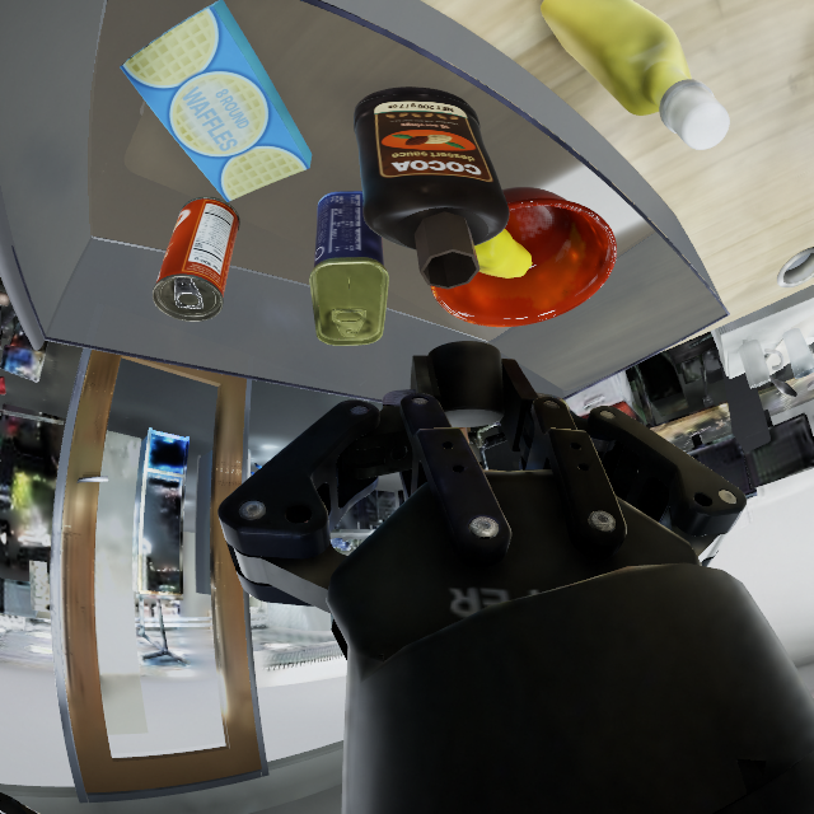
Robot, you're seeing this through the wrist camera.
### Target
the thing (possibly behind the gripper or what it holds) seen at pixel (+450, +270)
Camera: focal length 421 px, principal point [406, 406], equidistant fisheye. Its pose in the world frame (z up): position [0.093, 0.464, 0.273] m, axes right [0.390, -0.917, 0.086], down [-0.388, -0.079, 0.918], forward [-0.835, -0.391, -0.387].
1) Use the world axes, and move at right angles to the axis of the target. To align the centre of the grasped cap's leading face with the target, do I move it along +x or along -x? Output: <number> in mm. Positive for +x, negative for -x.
13.6
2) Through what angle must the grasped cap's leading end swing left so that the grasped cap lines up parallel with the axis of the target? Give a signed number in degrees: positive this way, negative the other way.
7
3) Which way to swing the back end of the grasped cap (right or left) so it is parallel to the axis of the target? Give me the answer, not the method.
Right
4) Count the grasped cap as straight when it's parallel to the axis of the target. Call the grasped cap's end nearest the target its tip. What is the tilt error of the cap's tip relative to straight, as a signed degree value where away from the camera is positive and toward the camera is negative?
-5°
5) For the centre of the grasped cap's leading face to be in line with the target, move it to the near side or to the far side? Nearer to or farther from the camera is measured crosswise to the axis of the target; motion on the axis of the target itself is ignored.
Near side
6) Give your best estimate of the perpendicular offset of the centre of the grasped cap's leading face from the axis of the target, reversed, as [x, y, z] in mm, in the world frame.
[13.6, 8.5, 0.0]
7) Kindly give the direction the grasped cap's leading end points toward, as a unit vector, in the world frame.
[0.14, -0.04, -0.99]
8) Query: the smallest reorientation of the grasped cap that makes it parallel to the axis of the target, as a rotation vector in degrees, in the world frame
[3, 8, 0]
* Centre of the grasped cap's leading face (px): [463, 356]
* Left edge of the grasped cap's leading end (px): [426, 358]
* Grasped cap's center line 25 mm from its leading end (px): [466, 415]
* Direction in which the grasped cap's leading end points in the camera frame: [0.01, -0.96, 0.28]
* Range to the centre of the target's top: 17.7 cm
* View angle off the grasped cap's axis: 67°
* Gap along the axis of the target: 32.4 mm
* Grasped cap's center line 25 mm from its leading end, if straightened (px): [473, 413]
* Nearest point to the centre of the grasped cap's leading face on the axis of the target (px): [462, 335]
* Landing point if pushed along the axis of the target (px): [452, 293]
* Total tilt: 8°
